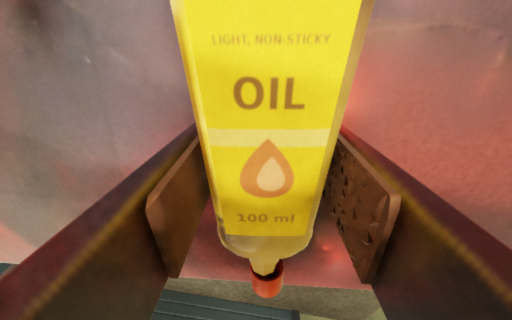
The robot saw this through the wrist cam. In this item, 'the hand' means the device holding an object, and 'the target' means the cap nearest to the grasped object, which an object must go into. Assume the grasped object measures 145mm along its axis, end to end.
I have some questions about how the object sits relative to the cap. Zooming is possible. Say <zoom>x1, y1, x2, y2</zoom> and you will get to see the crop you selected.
<zoom>210, 190, 330, 310</zoom>
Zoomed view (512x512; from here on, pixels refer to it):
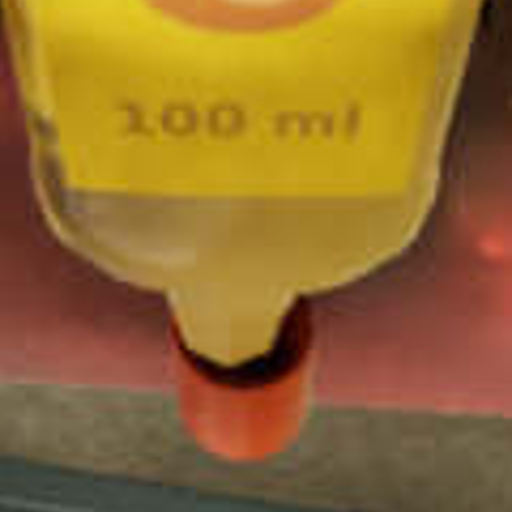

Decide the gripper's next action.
Tilt the object's tail end 7 deg away from the camera, pivoting on its leading end. Move the object 2.0 mm right. Then push it straight in.
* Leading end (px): [228, 307]
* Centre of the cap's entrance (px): [242, 319]
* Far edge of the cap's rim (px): [242, 264]
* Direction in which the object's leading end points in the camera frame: [0.01, 0.77, 0.63]
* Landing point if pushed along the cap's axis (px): [228, 318]
